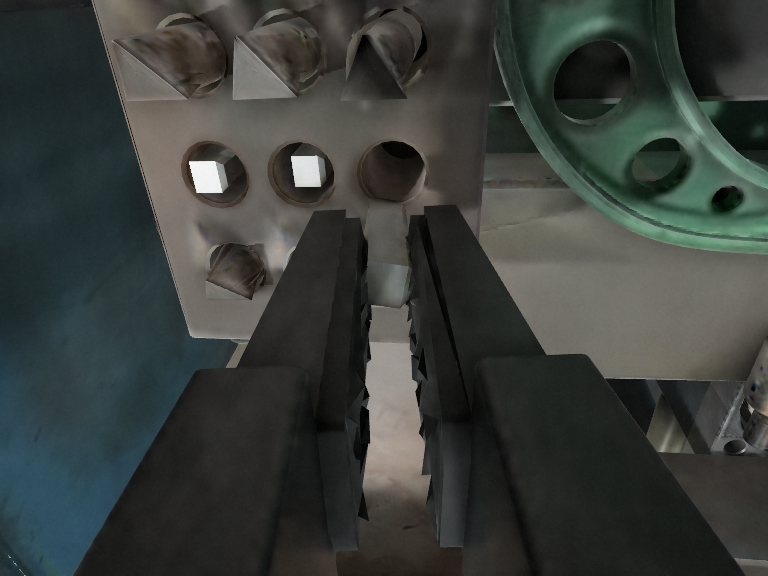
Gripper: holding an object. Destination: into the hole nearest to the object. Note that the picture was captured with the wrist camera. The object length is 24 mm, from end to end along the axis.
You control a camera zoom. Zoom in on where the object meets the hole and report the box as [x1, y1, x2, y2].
[240, 50, 520, 330]
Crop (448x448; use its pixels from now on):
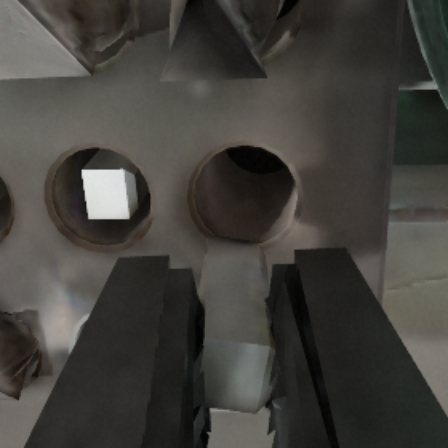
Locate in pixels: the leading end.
(232, 266)
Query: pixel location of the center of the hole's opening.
(244, 198)
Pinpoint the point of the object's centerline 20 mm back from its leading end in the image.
(236, 356)
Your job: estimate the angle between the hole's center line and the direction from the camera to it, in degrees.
19°
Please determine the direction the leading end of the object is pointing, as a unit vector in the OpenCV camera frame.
[-0.01, -0.48, 0.87]
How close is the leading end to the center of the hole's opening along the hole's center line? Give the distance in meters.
0.013 m
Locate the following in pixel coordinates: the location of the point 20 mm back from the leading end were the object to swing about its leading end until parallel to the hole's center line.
(208, 365)
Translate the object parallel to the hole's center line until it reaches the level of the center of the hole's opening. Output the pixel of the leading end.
(243, 222)
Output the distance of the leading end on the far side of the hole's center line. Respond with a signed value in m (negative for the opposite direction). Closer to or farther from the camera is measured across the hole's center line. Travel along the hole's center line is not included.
0.003
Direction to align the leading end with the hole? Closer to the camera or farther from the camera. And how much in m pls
Closer, 0.003 m
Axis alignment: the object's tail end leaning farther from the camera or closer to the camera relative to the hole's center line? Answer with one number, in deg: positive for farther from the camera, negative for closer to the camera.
-4
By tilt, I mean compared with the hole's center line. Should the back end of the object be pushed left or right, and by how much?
Left, 6°
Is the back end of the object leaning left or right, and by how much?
Right, 6°
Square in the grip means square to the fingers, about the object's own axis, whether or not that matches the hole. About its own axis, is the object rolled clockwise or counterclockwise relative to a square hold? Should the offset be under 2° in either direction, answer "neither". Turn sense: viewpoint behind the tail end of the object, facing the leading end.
Clockwise
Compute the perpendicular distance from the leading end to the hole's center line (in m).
0.003 m
